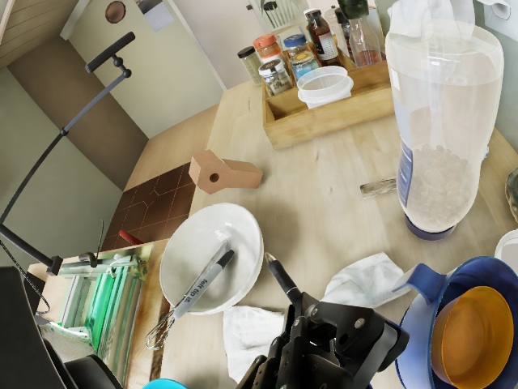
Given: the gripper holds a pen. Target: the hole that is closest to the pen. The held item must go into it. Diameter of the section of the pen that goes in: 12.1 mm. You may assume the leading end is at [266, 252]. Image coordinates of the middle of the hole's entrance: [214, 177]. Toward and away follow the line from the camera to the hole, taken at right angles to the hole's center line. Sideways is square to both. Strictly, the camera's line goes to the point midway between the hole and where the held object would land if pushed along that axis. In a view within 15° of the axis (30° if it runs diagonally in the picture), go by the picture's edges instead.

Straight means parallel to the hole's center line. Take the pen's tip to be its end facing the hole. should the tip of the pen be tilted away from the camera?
yes

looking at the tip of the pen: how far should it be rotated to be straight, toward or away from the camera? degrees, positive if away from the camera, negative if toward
+2.8°

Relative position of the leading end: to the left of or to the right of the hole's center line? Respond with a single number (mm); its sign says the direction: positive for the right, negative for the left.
-6.9
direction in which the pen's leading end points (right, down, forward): [-0.45, -0.56, 0.70]
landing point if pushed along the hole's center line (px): [211, 181]
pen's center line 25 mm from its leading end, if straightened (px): [280, 271]
